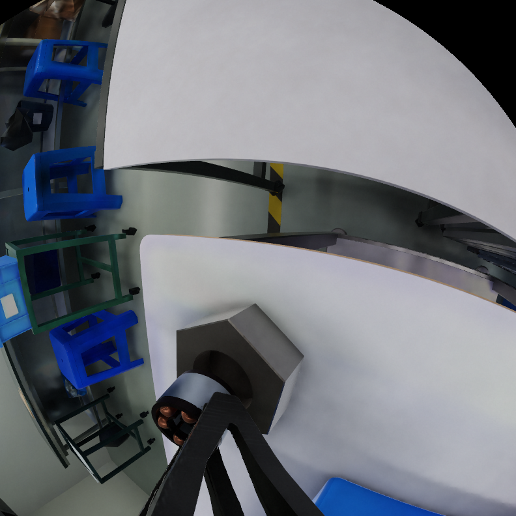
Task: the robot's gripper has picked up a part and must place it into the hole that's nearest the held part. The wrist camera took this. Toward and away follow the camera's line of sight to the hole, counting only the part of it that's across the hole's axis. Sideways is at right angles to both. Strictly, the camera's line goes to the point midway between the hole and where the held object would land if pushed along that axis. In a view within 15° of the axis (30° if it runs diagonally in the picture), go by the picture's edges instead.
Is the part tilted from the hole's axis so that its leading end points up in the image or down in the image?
up
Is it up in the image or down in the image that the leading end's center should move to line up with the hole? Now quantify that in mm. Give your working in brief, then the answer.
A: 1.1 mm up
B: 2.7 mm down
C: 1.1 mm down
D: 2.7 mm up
Leading end at (207, 397), hole at (220, 383)
Gap along the axis ≈ 10.8 mm
Pushed straight in, it lands at (220, 386)
Its miss has a component of 2.0 px down in the image
Scale that way ≈ 1.87 px/mm
Offset = 2.0 / 1.87 = 1.1 mm
Answer: A
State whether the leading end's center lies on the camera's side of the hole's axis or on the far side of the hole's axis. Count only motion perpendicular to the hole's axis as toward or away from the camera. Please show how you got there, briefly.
Leading end at (207, 397), hole at (220, 383)
Gap along the axis ≈ 10.8 mm
Pushed straight in, it lands at (220, 386)
Its miss has a component of 2.5 px away from the camera
Scale that way ≈ 1.21 px/mm
Offset = 2.5 / 1.21 = 2.1 mm
Answer: far side
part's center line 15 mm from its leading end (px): (192, 417)
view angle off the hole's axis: 50°
